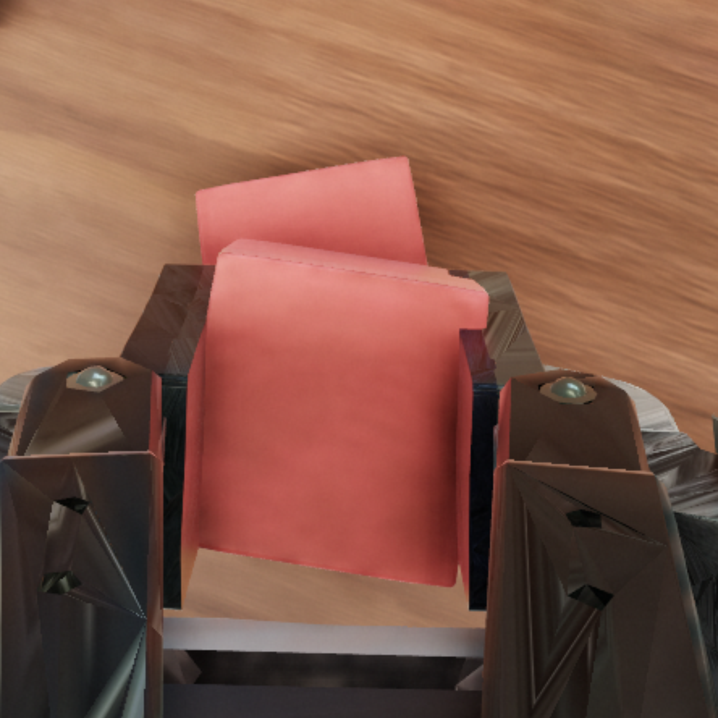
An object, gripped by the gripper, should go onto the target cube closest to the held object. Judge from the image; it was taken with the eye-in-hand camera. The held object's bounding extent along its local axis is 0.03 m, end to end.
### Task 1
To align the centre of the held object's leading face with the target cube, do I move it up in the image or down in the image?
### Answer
Up
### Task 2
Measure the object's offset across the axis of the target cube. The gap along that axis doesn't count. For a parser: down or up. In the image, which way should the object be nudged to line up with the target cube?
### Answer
up
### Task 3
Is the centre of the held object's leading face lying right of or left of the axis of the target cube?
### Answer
Right
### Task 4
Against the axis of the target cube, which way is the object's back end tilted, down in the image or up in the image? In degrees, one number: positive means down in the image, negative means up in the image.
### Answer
2
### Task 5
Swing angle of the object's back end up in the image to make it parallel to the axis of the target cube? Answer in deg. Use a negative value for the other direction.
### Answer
2
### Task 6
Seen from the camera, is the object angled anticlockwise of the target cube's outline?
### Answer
No
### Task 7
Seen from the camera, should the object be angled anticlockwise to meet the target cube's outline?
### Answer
Yes
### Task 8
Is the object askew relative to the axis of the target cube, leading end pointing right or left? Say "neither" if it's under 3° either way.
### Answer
neither
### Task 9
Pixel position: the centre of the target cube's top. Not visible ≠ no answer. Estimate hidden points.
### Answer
(318, 290)
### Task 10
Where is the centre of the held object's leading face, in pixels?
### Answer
(334, 371)
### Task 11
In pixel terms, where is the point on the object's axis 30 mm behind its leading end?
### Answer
(333, 420)
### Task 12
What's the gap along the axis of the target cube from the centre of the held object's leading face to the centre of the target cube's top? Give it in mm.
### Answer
Unclear from nearly end-on: about 0 to 13 mm. A look from the side would help.
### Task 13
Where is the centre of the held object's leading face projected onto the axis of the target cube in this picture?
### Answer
(318, 290)
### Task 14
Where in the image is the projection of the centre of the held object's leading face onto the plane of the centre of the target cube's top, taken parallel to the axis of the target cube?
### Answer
(334, 371)
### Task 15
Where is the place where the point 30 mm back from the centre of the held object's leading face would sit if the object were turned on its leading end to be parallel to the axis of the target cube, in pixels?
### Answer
(329, 411)
